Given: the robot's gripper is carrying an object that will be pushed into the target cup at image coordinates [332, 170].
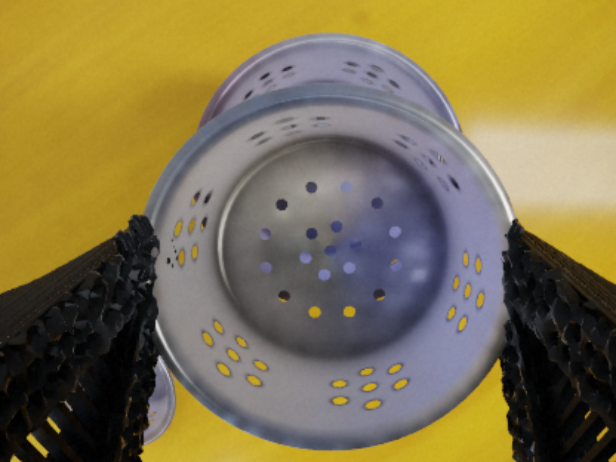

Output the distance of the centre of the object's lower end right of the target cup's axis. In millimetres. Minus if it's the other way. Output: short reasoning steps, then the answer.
Leading end at (330, 250), target cup at (332, 170)
Gap along the axis ≈ 3.7 mm
Pushed straight in, it lands at (329, 247)
Its miss has a component of 2.8 px left
Scale that way ≈ 3.86 px/mm
Offset = 2.8 / 3.86 = 0.7 mm
So: -0.7
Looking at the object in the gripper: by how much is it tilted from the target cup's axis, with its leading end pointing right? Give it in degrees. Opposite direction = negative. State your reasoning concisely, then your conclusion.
Leading end at (330, 250)
30 mm back along its center line: (329, 276)
If it were straight, that would be at (339, 279)
The difference has a component of 10.0 px left
At about 5.19 px/mm, that's 10.0 / 5.19 = 1.9 mm
Its tail end leans asin(1.9 / 30) = 4° that way, so its leading end points right
So: 4
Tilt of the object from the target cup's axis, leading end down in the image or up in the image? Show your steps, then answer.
Leading end at (330, 250)
30 mm back along its center line: (329, 276)
If it were straight, that would be at (339, 279)
The difference has a component of 3.9 px up in the image
At about 4.86 px/mm, that's 3.9 / 4.86 = 0.8 mm
Its tail end leans asin(0.8 / 30) = 2° that way, so its leading end points down in the image
So: down
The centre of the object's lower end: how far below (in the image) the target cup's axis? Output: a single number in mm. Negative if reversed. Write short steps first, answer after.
Leading end at (330, 250), target cup at (332, 170)
Gap along the axis ≈ 3.7 mm
Pushed straight in, it lands at (329, 247)
Its miss has a component of 77.2 px down in the image
Scale that way ≈ 3.77 px/mm
Offset = 77.2 / 3.77 = 20.5 mm
So: 20.5
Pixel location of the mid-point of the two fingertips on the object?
(330, 250)
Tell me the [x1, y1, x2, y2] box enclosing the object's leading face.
[215, 135, 446, 357]
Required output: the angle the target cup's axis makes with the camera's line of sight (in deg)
4
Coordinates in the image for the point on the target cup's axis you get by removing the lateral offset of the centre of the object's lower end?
(333, 171)
